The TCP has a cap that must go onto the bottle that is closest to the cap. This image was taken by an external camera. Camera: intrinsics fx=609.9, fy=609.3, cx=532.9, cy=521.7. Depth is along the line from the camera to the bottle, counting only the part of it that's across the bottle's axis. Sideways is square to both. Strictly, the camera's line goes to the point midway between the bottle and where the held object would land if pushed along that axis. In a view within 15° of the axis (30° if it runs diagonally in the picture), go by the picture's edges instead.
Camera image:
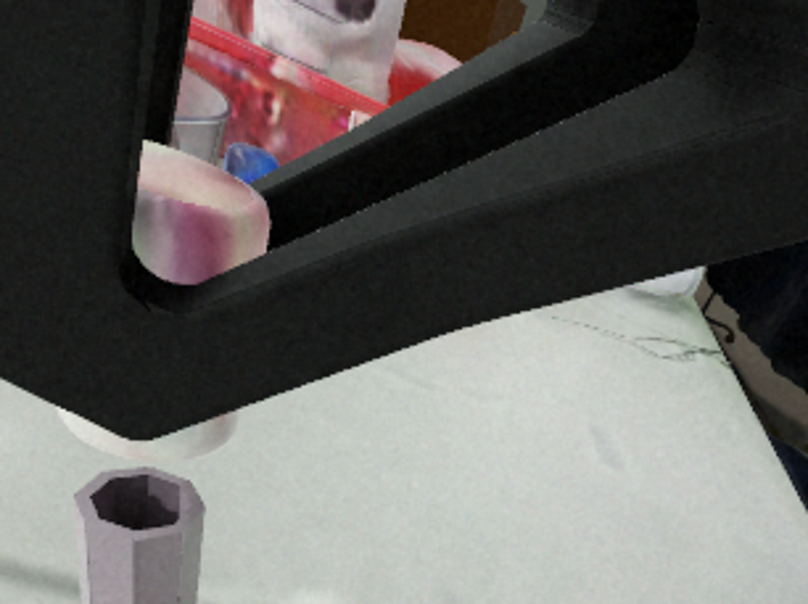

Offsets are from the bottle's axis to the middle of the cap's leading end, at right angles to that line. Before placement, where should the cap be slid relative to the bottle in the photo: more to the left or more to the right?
It should be slid more to the left.

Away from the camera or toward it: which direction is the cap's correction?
Toward the camera.

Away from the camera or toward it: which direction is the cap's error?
Away from the camera.

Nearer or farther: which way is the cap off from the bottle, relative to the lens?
Farther

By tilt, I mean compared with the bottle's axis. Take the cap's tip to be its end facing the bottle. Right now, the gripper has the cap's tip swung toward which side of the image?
Left
